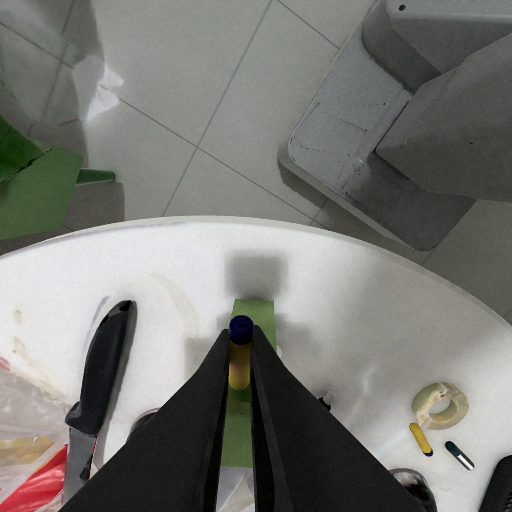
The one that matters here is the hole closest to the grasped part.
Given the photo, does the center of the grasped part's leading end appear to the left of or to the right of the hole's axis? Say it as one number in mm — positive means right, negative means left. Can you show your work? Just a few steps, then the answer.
Leading end at (239, 380), hole at (247, 389)
Gap along the axis ≈ 4.1 mm
Pushed straight in, it lands at (239, 387)
Its miss has a component of 8.7 px left
Scale that way ≈ 2.1 px/mm
Offset = 8.7 / 2.1 = 4.1 mm
So: -4.1
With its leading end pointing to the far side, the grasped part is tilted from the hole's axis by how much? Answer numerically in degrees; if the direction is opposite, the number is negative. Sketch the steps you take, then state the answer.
If it were straight, the grasped part would be seen about 47° from end-on
It's seen about 29° from end-on
Its tail end leans 47 - 29 = 18° to the near side, so its leading end points to the far side
So: 18
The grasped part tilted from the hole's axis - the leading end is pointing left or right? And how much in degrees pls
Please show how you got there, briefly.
Leading end at (239, 380)
30 mm back along its center line: (240, 341)
If it were straight, that would be at (240, 325)
The difference has a component of 1.5 px right
At about 2.37 px/mm, that's 1.5 / 2.37 = 0.6 mm
Its tail end leans asin(0.6 / 30) = 1° that way, so its leading end points left
So: 1° left
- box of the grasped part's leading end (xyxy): [228, 371, 249, 391]
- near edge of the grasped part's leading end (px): (238, 391)
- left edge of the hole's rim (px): (231, 389)
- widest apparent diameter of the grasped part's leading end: 21 px
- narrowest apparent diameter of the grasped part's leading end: 20 px
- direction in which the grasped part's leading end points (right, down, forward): [-0.06, 0.81, 0.58]
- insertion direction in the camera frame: [-0.03, 0.95, 0.30]
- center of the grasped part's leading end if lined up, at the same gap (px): (247, 382)
